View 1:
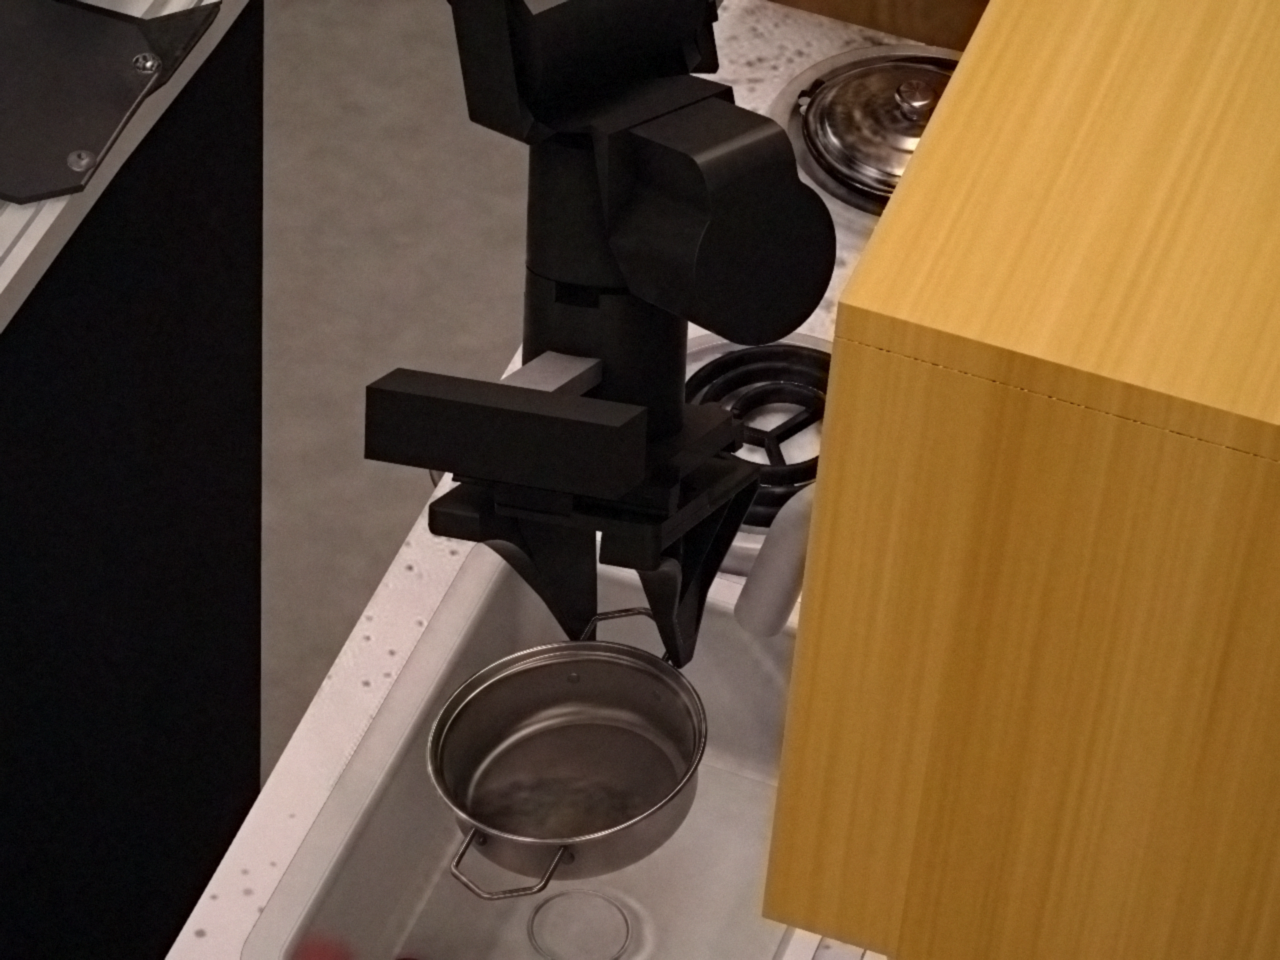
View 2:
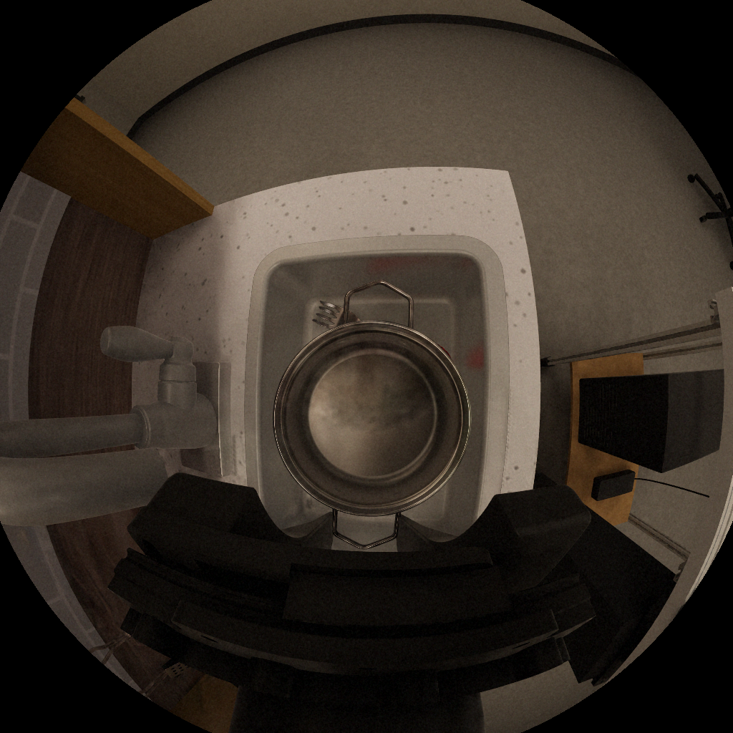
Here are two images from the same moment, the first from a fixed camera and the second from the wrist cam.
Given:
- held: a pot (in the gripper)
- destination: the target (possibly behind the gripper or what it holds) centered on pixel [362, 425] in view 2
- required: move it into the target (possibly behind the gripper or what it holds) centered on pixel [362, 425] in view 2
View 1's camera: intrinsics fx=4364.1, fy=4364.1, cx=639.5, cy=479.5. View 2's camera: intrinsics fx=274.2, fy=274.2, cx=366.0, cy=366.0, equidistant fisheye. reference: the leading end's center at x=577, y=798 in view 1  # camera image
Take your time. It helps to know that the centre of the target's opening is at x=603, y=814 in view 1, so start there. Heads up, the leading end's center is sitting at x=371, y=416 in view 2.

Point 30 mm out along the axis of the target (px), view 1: x=608, y=757
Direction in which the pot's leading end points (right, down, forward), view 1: [0.12, 0.74, 0.66]
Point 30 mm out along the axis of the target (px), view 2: x=351, y=434
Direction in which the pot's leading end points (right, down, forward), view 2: [0.01, 0.09, 1.00]
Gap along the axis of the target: 13.2 mm
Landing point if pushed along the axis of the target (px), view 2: x=375, y=413
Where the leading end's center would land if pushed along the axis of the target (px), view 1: x=575, y=822
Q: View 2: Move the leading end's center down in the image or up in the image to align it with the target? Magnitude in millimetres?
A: Down, 7.9 mm
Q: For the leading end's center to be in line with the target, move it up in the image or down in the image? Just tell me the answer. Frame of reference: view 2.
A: Down
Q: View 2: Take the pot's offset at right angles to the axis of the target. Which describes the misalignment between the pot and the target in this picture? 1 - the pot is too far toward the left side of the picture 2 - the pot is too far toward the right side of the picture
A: 2
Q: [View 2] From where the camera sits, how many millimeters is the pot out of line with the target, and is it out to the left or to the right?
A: 8.2 mm, to the right
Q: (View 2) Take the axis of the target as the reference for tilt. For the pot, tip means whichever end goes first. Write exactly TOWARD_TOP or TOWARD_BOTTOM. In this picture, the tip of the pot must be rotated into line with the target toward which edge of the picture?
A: TOWARD_TOP
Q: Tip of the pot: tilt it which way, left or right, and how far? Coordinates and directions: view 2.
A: 10° to the right
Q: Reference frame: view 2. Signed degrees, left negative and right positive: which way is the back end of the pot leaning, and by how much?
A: +10°
